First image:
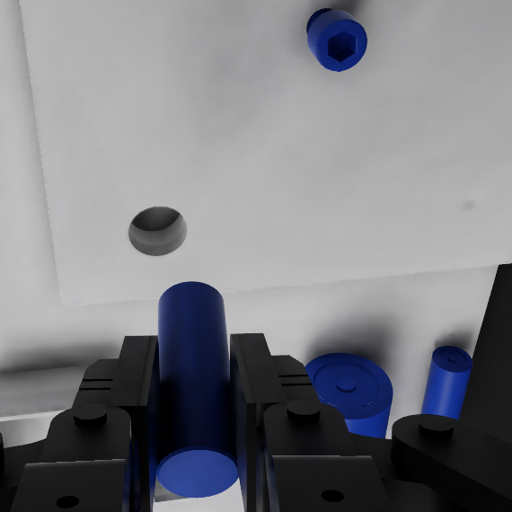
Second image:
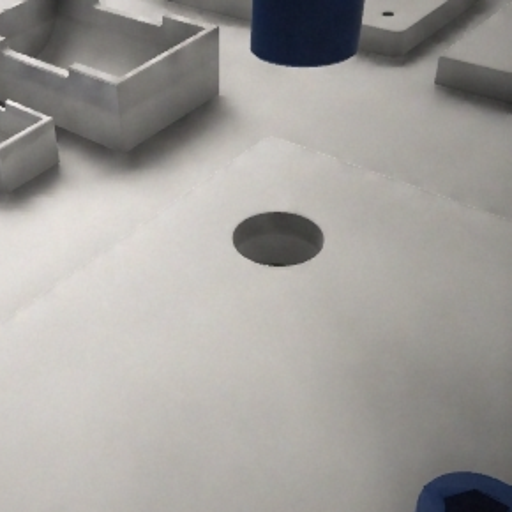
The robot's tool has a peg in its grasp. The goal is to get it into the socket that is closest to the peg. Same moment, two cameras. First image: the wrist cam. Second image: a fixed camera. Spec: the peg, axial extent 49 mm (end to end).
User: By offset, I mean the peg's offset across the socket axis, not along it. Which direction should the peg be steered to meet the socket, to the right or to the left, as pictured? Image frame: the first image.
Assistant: It should be steered to the left.

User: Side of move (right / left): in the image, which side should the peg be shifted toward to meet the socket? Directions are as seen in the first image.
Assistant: Left

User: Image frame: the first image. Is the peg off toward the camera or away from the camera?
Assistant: toward the camera

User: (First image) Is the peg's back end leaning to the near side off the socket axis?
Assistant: no

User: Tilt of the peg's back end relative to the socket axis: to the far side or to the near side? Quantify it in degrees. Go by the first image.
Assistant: 2° to the far side

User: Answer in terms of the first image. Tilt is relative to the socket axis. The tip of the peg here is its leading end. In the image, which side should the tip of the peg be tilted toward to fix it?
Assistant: Left

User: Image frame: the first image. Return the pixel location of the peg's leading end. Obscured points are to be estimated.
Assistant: x=191, y=305

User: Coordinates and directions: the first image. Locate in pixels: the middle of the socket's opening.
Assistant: x=158, y=231

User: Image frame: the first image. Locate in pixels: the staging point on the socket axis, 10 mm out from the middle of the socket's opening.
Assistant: x=162, y=251

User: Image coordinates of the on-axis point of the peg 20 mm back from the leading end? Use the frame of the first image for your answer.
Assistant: x=193, y=365

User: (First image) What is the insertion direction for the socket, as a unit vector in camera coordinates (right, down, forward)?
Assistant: [-0.15, -0.57, 0.81]

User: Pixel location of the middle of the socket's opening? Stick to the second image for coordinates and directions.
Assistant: x=277, y=237

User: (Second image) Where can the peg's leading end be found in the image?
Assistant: x=303, y=50

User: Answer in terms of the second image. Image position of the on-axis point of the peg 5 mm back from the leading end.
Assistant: x=306, y=18

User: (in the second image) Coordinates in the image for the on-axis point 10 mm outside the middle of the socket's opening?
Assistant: x=280, y=195

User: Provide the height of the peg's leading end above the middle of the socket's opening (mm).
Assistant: 41.6

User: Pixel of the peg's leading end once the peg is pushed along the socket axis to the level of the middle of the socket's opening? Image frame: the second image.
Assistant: x=288, y=257

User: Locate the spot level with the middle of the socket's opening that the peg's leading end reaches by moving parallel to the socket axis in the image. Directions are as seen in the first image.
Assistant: x=170, y=215

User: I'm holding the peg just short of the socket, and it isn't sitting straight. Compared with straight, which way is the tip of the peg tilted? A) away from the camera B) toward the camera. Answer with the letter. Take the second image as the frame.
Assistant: B

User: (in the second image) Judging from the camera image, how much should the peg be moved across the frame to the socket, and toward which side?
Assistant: 2.3 mm toward the left

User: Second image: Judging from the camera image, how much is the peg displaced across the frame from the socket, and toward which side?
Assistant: 2.3 mm toward the right
